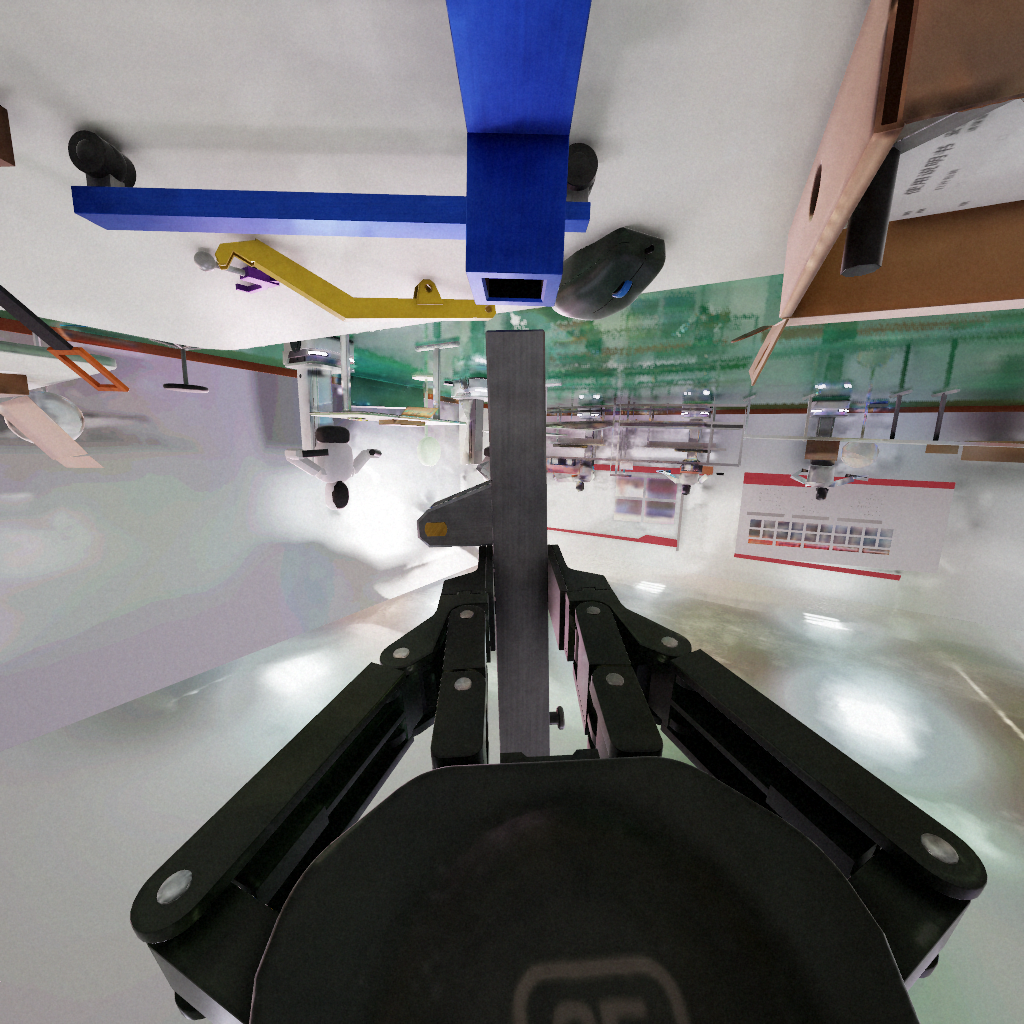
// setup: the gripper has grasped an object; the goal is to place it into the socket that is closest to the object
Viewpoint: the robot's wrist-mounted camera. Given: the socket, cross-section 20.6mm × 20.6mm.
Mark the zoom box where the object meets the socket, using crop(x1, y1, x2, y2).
crop(340, 150, 710, 520)
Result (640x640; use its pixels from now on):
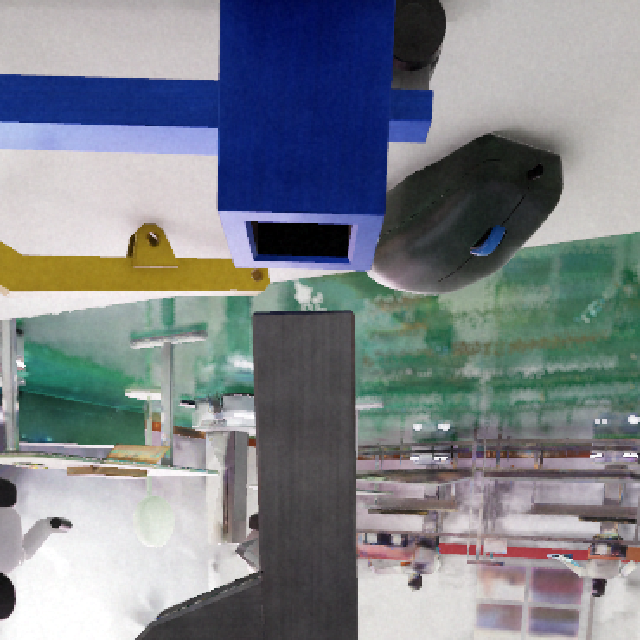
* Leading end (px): (300, 322)

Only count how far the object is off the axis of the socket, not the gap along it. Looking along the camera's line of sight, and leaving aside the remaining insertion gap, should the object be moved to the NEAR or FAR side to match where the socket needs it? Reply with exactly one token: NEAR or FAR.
FAR

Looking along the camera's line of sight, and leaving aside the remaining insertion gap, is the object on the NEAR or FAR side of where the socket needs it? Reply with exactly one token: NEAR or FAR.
NEAR
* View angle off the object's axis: 76.6 degrees
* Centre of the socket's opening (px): (301, 243)
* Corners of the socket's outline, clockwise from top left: (247, 222), (355, 225), (349, 262), (255, 259)
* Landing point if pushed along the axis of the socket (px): (303, 231)

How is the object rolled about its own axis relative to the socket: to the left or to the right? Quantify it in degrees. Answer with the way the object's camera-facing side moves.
Right, 2.9 degrees

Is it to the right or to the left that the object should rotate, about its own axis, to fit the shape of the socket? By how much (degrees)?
Left, 2.9 degrees

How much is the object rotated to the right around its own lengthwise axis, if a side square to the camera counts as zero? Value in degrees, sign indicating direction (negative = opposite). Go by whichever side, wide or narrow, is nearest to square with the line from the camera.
2.7
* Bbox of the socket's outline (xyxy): [247, 222, 355, 262]
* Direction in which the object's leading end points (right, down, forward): [-0.03, -0.98, -0.17]
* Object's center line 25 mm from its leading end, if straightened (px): (297, 447)
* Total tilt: 3.4 degrees
